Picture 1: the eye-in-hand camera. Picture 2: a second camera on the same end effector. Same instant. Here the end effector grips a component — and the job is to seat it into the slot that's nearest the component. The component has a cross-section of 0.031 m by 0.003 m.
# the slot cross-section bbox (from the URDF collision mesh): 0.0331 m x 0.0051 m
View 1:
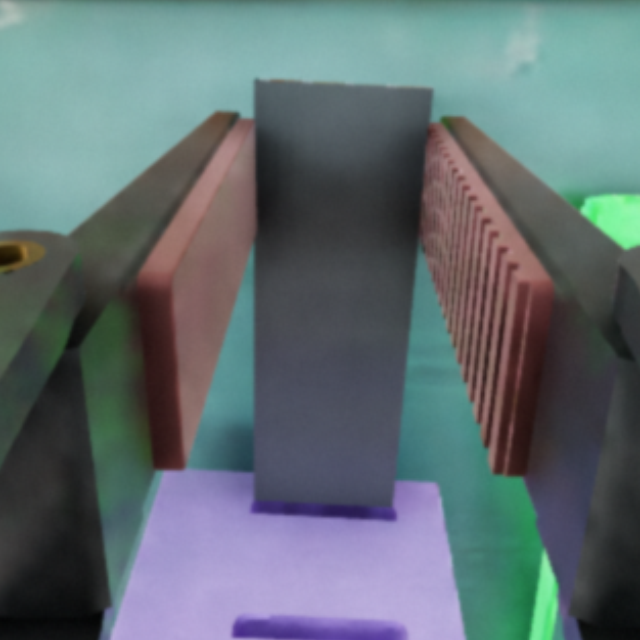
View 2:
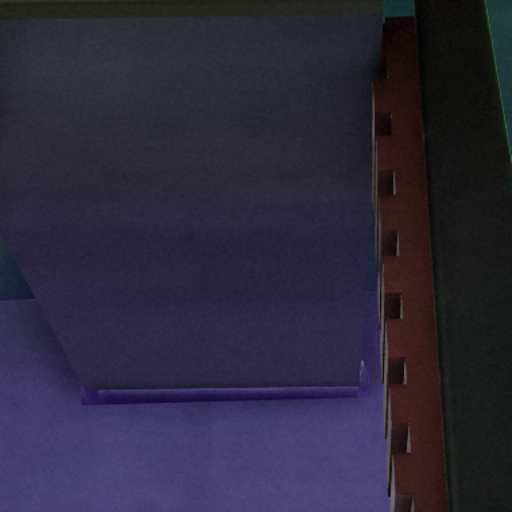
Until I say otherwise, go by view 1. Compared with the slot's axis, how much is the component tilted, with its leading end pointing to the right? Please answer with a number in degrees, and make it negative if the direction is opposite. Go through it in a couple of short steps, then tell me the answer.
Leading end at [323, 499]
50 mm back along its center line: [333, 302]
If it were straight, that would be at [338, 307]
The difference has a component of 5.8 px to the left
At about 5.08 px/mm, that's 5.8 / 5.08 = 1.1 mm
Its tail end leans asin(1.1 / 50) = 1° that way, so its leading end points to the right
Answer: 1
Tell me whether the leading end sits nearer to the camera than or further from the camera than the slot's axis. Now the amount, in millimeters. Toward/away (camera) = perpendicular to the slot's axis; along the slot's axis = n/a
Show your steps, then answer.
View 1: leading end at [323, 499], slot at [323, 508]
View 2: leading end at [222, 375], slot at [225, 379]
Let g be the gap along the axis, d the offset away from view 1's camera, and s the offset to the right in view 1
s ≈ -0.2 mm
In view 1 it looks 1.9 mm out along the axis: 0.7 g + 0.72 d = 1.9
In view 2 it looks 0.5 mm out along the axis: 0.21 g + 0.96 d - 0.18 s = 0.5
Solving: g = 2.9 mm, d = -0.1 mm
Answer: Nearer, 0.1 mm
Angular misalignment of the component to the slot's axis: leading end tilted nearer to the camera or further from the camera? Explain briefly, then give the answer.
If it were straight, the component would be seen about 45° from end-on
It's seen about 47° from end-on
Its tail end leans 47 - 45 = 2° further from the camera, so its leading end points nearer to the camera
Answer: Nearer
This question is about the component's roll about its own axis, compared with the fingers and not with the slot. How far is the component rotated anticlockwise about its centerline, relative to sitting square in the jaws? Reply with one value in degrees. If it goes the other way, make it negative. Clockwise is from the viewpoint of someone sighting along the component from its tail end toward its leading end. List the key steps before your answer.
Across its leading end, its midline runs from [255, 495] to [392, 502]
Square in the fingers, that would run from [254, 496] to [392, 501]
So it's rolled about 1° clockwise
Answer: -1
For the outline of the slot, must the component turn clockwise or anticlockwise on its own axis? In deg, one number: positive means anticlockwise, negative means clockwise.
1
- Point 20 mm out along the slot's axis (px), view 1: [329, 439]
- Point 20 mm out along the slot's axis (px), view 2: [218, 338]
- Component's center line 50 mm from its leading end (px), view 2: [188, 227]
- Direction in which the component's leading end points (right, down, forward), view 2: [0.01, 0.42, 0.91]
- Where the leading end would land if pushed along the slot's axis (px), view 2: [223, 381]
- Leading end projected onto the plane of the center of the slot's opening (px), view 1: [322, 509]
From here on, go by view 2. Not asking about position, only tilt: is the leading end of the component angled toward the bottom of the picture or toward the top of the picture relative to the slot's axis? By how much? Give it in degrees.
Down, 2 deg
